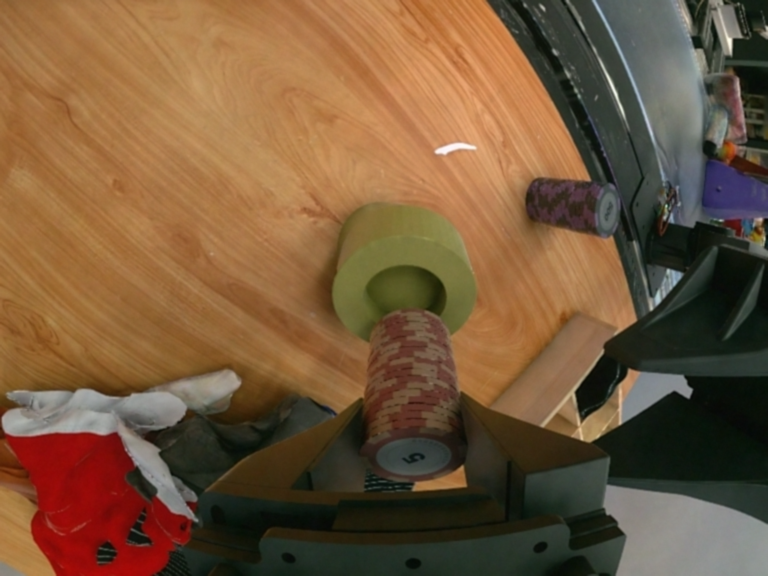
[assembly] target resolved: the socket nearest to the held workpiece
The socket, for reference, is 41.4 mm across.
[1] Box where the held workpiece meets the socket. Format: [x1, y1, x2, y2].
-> [270, 190, 570, 490]
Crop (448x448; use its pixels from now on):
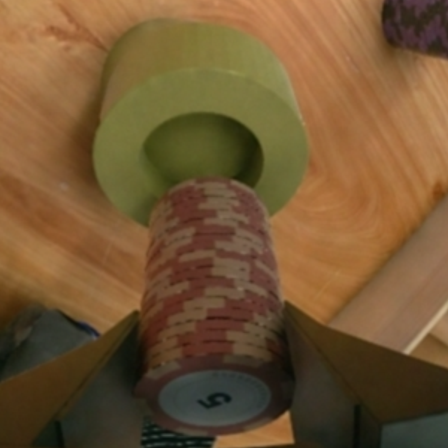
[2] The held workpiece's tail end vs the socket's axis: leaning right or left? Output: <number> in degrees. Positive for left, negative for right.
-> 0
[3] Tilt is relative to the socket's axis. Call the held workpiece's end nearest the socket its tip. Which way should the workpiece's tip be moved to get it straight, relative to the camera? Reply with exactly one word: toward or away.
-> toward
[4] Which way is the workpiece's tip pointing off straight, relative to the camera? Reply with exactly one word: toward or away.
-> away
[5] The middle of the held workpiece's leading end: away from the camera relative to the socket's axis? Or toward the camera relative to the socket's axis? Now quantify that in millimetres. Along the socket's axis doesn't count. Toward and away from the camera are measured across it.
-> 17 mm away
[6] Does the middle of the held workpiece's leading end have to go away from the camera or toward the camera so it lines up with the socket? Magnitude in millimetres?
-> 17 mm toward
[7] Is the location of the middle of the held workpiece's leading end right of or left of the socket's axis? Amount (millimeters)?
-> 2 mm right
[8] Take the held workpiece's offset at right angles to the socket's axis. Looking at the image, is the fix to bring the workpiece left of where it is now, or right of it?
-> The fix is to bring it left.
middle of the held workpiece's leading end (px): (209, 225)
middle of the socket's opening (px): (201, 165)
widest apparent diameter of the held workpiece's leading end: 119 px
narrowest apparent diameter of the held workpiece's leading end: 91 px
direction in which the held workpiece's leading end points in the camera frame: [0.04, -0.52, 0.86]
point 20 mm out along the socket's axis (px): (202, 207)
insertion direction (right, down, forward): [0.03, -0.60, 0.80]
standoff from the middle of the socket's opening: 11 mm
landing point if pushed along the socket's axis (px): (208, 202)
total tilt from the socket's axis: 6°
